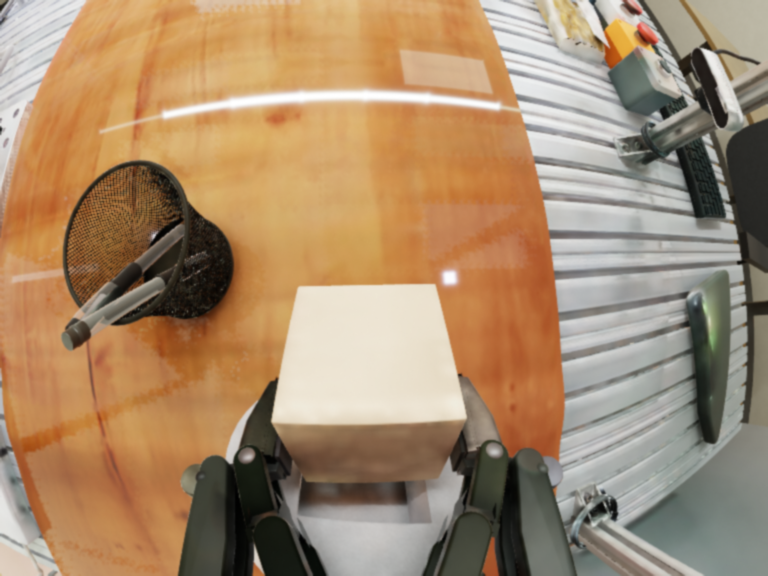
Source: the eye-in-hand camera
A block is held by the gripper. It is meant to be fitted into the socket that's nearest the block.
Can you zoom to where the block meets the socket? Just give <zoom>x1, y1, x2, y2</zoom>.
<zoom>140, 206, 510, 576</zoom>
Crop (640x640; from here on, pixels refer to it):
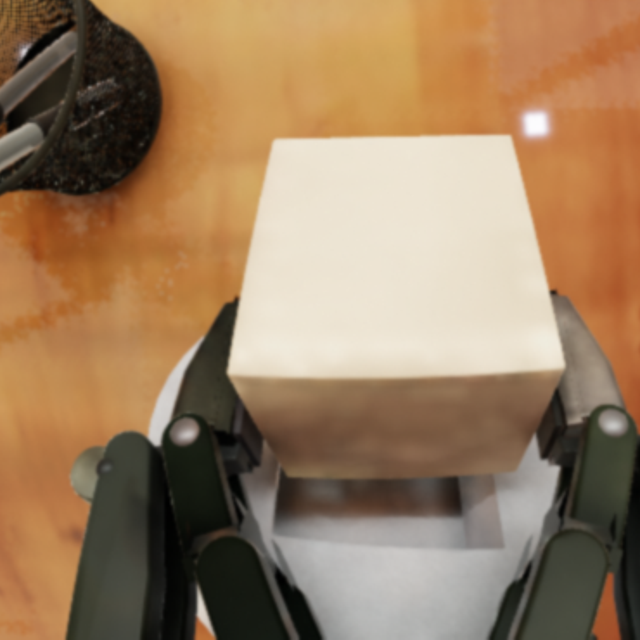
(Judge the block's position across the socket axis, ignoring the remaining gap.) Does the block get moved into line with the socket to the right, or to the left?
right
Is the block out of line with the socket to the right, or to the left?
left
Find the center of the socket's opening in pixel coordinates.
(388, 444)
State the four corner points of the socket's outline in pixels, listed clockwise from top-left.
(294, 348), (476, 370), (505, 548), (270, 535)
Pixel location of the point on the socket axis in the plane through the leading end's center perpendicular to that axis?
(401, 408)
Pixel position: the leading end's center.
(398, 371)
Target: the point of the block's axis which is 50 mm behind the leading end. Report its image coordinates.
(394, 262)
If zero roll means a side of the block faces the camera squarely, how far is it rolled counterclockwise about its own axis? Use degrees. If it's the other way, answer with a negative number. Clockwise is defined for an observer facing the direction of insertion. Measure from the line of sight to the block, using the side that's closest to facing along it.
-1
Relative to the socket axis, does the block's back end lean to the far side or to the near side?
Near side
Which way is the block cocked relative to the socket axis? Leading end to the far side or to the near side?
Far side
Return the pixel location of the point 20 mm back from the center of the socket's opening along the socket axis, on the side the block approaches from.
(402, 405)
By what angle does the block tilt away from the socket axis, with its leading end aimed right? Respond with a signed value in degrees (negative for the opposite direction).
8
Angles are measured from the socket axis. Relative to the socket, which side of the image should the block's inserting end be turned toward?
Left
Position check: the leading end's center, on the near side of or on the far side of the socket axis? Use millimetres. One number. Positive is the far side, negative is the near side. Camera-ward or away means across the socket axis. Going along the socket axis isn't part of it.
12
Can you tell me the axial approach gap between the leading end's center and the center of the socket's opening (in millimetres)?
18 mm
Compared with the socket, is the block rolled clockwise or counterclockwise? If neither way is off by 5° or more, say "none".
none
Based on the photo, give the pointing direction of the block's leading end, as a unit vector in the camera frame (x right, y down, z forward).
[-0.01, 0.77, 0.64]
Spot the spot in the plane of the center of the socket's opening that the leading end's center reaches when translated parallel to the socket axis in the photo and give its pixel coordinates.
(386, 409)
